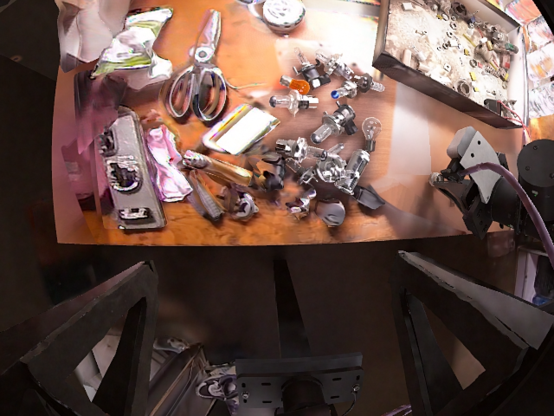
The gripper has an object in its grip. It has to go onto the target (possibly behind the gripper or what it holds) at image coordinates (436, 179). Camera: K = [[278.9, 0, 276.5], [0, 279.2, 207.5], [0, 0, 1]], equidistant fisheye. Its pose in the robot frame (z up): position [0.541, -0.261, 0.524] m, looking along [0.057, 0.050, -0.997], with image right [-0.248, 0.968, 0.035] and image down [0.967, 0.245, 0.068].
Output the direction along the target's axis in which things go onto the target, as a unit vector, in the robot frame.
[0.00, 0.00, -1.00]
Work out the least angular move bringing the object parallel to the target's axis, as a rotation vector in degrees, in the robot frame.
[0, 0, 0]
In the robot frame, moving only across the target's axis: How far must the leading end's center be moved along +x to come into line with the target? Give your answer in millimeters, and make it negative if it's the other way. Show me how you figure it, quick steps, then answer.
Move toward the bottom of the picture ≈ -0.7 mm, along [0.95, 0.31, 0.00]
Move to the far side ≈ 3.5 mm, along [-0.31, 0.95, 0.00]
x: -0.7 × 0.95 + 3.5 × -0.31 = -1.8 mm
Answer: -1.8
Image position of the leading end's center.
(437, 180)
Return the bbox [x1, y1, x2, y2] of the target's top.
[431, 172, 442, 186]
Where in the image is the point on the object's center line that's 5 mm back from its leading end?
(439, 179)
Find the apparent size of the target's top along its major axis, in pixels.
14 px
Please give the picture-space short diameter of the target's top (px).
11 px
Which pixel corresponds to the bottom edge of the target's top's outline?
(437, 186)
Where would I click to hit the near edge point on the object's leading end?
(433, 180)
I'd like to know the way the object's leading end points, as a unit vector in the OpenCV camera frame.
[-0.04, -0.07, 1.00]
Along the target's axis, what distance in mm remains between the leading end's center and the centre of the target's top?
Unclear from this far: roughly 0 to 29 mm. A closer look would help.
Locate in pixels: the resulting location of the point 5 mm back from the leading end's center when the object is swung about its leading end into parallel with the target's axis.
(439, 179)
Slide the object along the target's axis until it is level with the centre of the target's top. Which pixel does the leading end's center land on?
(435, 180)
